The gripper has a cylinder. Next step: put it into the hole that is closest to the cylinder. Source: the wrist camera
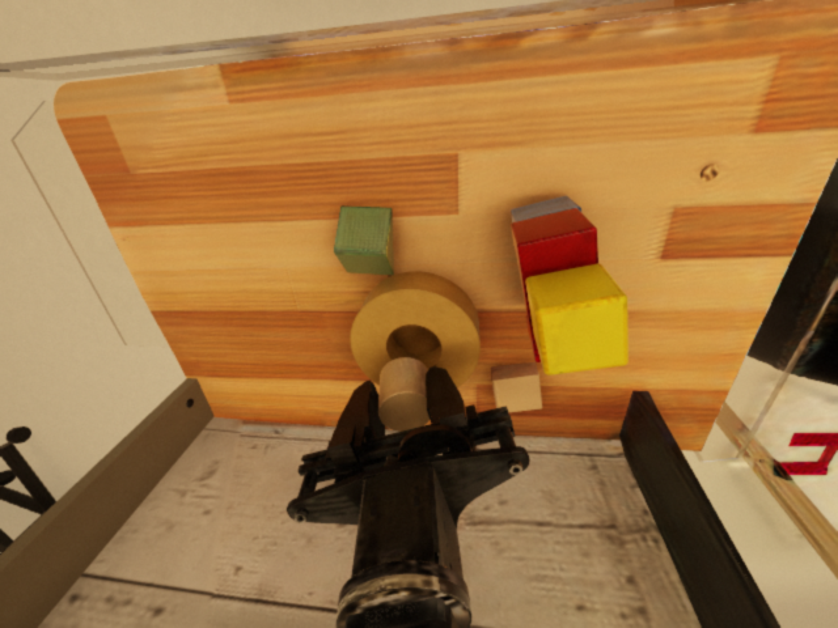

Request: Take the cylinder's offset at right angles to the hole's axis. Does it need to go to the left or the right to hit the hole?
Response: right

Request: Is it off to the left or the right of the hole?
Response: left

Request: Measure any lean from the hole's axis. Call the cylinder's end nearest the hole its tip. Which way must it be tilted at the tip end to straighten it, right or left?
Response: right

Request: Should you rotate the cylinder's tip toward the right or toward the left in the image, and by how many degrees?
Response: Toward the right, 10°

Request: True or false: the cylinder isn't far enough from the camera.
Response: False

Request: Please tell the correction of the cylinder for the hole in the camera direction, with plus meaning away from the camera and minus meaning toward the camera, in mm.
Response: -14.9 mm
